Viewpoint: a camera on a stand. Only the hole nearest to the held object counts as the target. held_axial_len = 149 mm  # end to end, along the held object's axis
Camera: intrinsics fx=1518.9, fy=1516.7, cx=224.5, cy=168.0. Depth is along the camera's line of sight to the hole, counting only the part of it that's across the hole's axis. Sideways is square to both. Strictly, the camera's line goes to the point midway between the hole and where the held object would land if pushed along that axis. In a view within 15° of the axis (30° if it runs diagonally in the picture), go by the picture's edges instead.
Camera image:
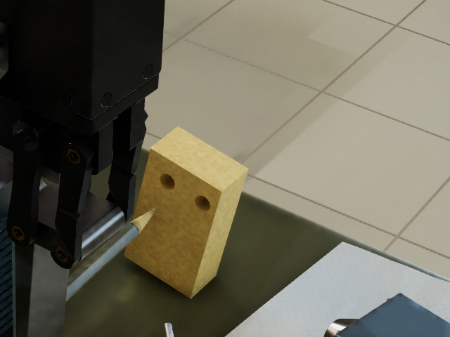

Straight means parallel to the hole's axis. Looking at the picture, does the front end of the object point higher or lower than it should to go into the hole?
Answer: higher
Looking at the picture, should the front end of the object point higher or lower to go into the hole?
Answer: lower
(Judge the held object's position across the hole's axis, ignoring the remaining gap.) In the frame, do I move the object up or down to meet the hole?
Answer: up
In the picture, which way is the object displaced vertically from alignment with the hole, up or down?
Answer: Down
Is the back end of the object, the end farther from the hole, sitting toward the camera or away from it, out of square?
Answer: Away from it
